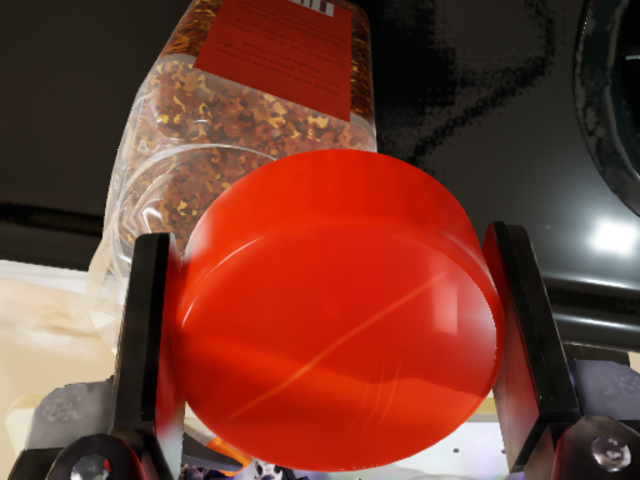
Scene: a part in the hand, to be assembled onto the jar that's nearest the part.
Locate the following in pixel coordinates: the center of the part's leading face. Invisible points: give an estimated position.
(332, 283)
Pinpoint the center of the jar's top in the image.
(210, 309)
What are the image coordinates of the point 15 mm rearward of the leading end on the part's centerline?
(338, 335)
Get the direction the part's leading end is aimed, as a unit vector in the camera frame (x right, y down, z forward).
[-0.06, -0.54, 0.84]
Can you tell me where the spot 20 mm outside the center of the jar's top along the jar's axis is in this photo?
(194, 379)
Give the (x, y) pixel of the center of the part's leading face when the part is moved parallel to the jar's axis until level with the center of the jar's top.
(332, 269)
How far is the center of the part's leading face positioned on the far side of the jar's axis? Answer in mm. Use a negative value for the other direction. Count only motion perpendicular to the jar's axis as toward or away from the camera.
-14
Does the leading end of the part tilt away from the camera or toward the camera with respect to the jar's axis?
Away
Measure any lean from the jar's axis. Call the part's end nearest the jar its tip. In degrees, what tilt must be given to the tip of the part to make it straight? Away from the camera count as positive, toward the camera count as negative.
-1.9°
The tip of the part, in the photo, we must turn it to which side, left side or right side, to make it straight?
right
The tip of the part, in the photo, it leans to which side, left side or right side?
left
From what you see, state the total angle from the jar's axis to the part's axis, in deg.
5.3°
